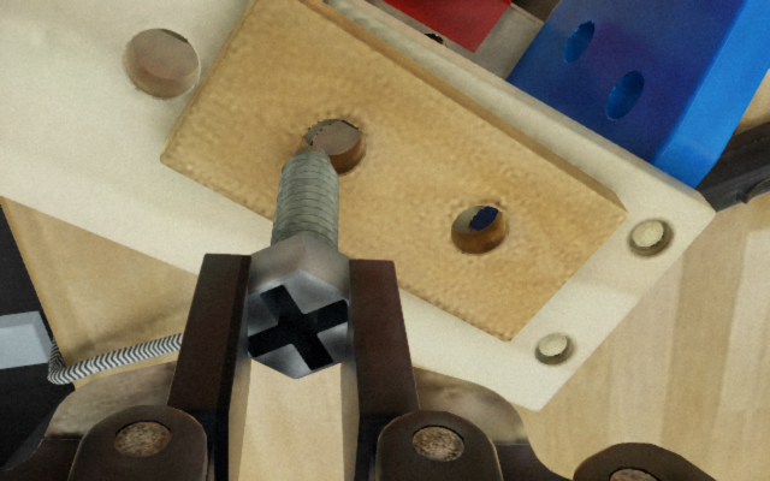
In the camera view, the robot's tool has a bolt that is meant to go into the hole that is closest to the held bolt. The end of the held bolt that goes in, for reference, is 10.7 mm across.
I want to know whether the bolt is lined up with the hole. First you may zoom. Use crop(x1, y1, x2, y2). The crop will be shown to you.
crop(210, 100, 410, 300)
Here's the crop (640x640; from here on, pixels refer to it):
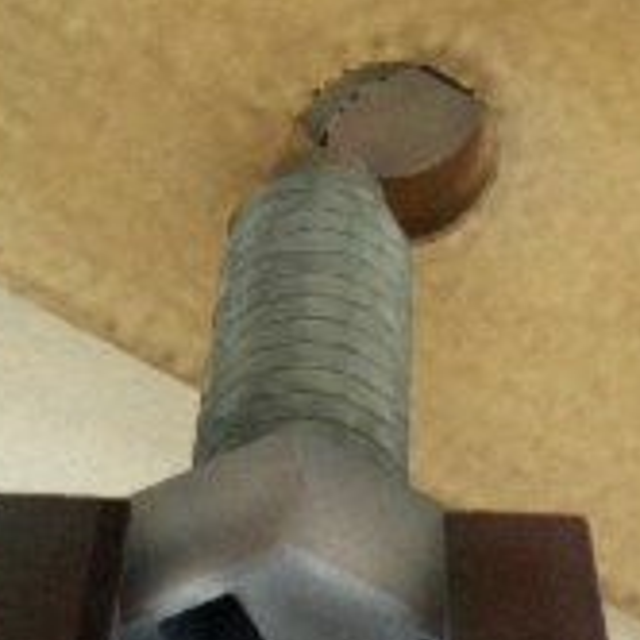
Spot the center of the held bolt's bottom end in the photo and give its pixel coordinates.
(322, 197)
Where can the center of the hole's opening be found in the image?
(394, 156)
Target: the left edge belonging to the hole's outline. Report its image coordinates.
(293, 162)
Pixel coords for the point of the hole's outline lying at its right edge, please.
(495, 150)
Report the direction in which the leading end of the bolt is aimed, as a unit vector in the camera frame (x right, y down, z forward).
[-0.04, -0.54, 0.84]
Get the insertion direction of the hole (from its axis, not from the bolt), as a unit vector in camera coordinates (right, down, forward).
[-0.09, -0.54, 0.84]
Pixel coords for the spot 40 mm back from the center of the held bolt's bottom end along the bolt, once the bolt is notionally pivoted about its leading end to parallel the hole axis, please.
(339, 587)
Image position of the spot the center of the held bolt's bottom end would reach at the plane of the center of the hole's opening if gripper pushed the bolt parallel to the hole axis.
(321, 177)
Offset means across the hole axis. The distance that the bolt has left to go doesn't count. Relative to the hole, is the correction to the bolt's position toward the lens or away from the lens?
Toward the lens
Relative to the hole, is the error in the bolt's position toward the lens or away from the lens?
Away from the lens
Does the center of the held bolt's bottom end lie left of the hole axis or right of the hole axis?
left
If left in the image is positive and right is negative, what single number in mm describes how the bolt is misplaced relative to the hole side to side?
+5 mm
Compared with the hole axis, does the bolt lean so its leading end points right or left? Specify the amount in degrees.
right, 3°
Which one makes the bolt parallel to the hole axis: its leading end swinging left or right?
left
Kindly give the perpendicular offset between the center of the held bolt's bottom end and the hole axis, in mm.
5 mm
